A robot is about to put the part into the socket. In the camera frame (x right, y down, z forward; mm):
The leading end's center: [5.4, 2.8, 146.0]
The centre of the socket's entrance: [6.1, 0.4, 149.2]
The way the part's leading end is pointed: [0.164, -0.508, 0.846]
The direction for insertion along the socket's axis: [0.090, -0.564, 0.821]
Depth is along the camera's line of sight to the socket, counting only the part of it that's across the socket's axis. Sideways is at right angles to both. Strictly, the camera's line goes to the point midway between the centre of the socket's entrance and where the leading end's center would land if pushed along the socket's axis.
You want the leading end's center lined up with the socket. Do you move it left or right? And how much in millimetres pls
0.3 mm right
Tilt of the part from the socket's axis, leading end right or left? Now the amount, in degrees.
5° right
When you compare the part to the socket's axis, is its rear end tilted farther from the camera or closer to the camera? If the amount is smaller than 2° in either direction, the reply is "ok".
Closer
